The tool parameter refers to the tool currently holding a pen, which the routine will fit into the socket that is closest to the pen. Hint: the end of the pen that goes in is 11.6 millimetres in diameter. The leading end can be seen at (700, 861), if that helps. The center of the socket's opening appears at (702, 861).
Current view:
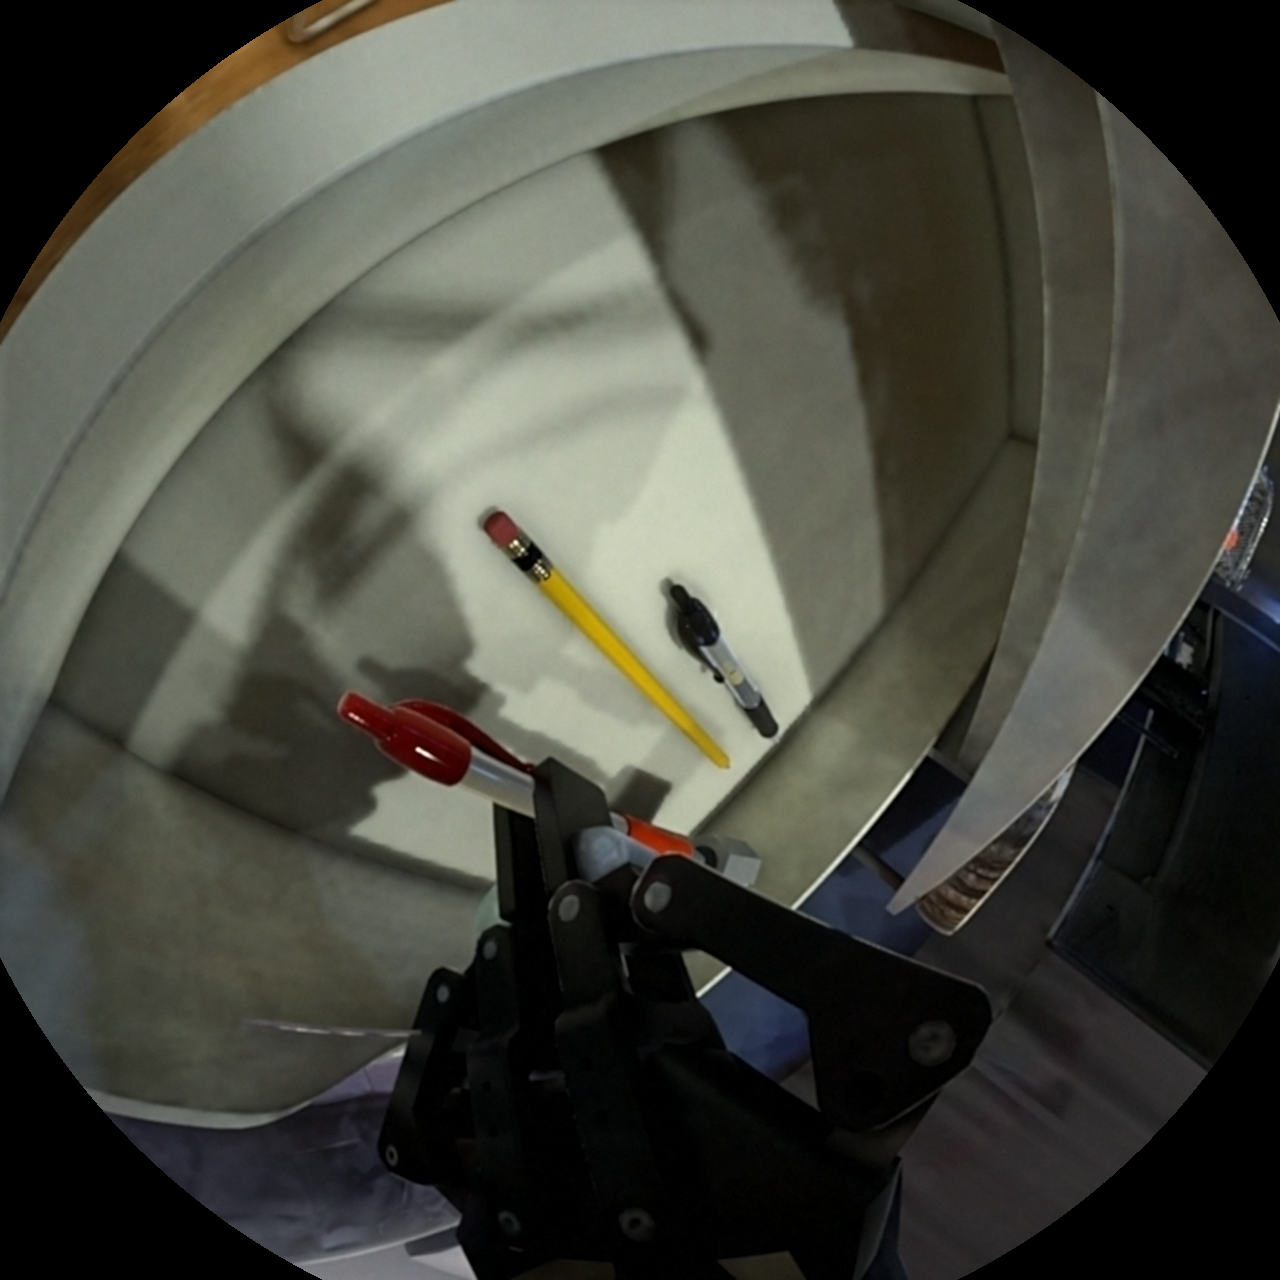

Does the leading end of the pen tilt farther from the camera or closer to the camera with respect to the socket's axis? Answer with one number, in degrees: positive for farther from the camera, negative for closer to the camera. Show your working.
Leading end at (700, 861)
50 mm back along its center line: (626, 834)
If it were straight, that would be at (632, 850)
The difference has a component of 9.7 px farther from the camera
At about 2.78 px/mm, that's 9.7 / 2.78 = 3.5 mm
Its tail end leans asin(3.5 / 50) = 4° that way, so its leading end points closer to the camera
Answer: -4
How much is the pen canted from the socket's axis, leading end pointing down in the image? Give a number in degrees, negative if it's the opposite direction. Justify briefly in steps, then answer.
Leading end at (700, 861)
50 mm back along its center line: (626, 834)
If it were straight, that would be at (632, 850)
The difference has a component of 14.5 px up in the image
At about 3.2 px/mm, that's 14.5 / 3.2 = 4.5 mm
Its tail end leans asin(4.5 / 50) = 5° that way, so its leading end points down in the image
Answer: 5
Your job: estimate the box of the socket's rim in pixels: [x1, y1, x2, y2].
[687, 845, 717, 876]
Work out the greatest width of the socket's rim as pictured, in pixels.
32 px
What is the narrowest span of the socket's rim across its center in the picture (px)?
30 px
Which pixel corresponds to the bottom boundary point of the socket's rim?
(699, 876)
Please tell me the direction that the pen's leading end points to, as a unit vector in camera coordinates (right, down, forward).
[0.55, 0.51, 0.66]
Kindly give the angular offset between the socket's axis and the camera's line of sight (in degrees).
24°
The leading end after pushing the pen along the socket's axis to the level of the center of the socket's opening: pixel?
(701, 861)
